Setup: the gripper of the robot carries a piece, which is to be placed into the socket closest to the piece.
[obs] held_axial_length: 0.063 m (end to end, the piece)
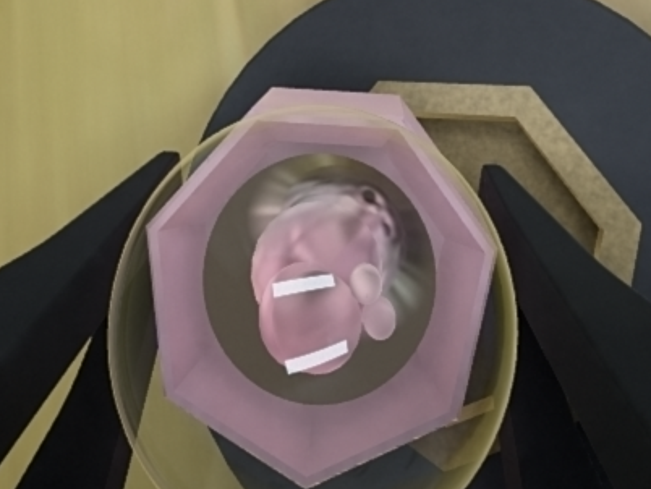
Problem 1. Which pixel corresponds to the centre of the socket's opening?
(448, 252)
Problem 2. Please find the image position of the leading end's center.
(327, 230)
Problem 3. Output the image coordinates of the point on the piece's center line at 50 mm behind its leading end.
(315, 317)
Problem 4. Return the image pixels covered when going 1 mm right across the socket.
5.8
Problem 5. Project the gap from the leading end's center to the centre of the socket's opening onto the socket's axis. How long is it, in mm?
Unclear when looking along the axis: roughly 6 to 21 mm. A side view would help.
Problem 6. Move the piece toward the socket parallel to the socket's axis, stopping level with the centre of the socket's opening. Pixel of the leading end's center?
(343, 228)
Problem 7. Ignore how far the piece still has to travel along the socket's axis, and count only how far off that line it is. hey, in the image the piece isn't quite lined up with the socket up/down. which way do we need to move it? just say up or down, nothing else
down
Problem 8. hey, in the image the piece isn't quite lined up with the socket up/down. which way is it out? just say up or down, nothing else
up
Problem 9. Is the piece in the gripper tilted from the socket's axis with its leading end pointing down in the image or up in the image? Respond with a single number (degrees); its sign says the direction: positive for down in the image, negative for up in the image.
-7
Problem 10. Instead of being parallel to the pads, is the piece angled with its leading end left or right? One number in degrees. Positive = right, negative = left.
0
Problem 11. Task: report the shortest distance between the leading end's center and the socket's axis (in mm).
19.3 mm
